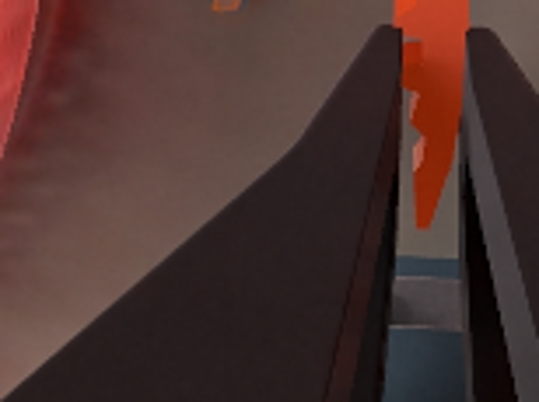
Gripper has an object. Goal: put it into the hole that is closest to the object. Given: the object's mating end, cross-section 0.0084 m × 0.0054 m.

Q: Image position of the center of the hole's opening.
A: (420, 302)
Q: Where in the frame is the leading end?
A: (422, 215)
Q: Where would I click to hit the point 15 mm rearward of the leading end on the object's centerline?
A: (429, 111)
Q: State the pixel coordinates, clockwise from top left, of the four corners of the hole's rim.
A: (382, 277), (460, 281), (460, 328), (378, 324)
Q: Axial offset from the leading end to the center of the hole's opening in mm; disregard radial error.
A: 18.6 mm
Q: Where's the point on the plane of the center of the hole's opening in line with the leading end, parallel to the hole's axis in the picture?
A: (417, 314)
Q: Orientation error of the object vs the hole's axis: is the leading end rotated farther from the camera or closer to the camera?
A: Closer
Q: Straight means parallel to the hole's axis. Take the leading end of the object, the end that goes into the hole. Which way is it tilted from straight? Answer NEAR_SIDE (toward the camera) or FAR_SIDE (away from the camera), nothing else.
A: NEAR_SIDE
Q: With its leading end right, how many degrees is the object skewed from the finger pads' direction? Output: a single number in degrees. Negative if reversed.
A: -1
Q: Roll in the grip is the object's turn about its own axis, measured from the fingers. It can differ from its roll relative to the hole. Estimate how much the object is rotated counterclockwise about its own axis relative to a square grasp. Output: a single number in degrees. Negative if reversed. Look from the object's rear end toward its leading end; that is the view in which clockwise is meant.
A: 1
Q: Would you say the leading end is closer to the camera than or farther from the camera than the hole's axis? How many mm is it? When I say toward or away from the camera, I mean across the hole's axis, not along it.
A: 2.0 mm closer
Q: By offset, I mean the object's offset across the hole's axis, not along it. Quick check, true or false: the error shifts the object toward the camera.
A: True
